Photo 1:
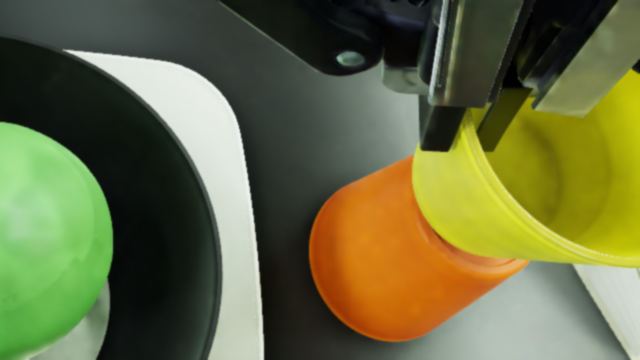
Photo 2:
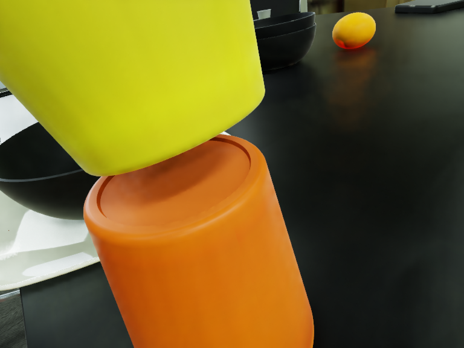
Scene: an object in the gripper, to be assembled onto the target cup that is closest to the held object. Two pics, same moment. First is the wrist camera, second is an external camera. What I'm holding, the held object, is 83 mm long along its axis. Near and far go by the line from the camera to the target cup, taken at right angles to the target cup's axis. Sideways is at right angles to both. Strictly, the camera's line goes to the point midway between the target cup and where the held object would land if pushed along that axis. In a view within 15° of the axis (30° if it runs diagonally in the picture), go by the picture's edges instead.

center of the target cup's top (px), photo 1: (480, 204)
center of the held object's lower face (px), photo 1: (486, 179)
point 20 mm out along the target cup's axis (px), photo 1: (512, 186)
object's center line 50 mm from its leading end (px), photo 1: (554, 139)
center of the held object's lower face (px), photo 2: (178, 128)
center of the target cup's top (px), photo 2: (175, 171)
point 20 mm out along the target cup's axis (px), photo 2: (153, 107)
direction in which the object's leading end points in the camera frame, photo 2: [0.36, 0.84, 0.41]
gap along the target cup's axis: 1.1 cm
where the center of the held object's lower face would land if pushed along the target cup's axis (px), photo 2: (187, 160)
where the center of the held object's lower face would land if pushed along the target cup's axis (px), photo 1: (470, 189)
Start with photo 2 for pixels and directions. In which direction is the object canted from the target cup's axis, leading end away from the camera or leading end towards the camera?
towards
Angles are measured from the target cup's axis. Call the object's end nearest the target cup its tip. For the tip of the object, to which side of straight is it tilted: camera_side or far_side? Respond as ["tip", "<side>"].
["tip", "camera_side"]
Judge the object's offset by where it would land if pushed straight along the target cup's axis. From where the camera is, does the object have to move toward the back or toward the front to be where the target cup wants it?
front
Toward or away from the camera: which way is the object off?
Away from the camera
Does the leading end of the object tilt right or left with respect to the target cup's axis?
right
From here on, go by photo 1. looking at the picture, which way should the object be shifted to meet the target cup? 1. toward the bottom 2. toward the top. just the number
1
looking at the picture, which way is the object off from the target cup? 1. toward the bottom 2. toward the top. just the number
2
